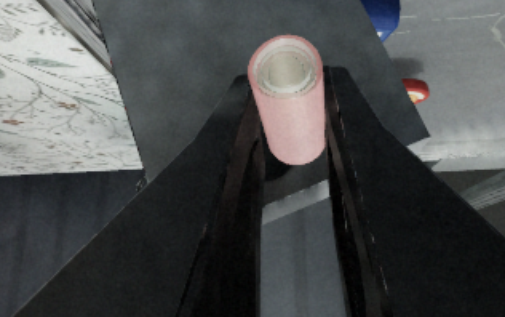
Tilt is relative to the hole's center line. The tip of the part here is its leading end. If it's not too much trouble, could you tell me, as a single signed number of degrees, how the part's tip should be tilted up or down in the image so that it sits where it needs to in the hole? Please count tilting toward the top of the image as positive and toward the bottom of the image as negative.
+9.7°

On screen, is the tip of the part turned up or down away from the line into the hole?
down

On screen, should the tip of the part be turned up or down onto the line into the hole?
up

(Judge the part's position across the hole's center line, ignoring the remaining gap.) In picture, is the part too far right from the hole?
Yes

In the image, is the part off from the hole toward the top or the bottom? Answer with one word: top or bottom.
top

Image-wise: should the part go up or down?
Down
